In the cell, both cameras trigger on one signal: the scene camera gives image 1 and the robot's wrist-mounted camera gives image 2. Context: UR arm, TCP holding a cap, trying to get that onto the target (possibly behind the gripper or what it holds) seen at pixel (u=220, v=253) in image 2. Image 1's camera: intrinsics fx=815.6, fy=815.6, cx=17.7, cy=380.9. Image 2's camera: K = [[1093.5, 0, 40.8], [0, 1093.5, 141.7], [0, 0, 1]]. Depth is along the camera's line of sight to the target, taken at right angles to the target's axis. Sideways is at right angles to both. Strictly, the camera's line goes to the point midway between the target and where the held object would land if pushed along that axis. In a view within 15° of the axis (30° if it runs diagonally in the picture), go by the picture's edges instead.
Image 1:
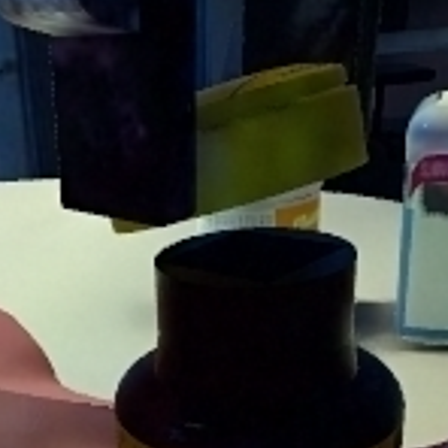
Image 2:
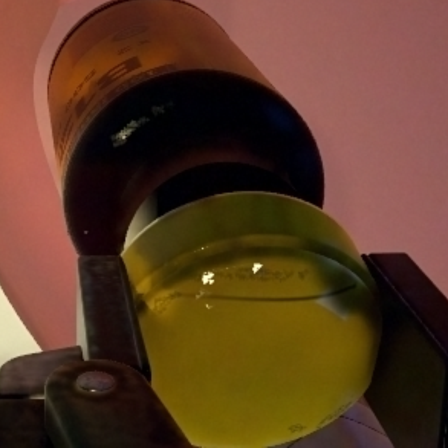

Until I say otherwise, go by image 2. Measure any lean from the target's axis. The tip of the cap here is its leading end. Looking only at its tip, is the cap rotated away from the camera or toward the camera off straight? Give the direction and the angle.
Toward the camera, 14°
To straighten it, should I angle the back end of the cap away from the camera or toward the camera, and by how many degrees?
Toward the camera, 14 degrees
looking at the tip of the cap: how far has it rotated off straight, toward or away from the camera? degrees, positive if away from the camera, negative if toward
-14°
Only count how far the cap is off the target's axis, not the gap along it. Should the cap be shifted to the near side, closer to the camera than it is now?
Yes
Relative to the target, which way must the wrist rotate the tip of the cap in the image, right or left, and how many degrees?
Left, 6 degrees
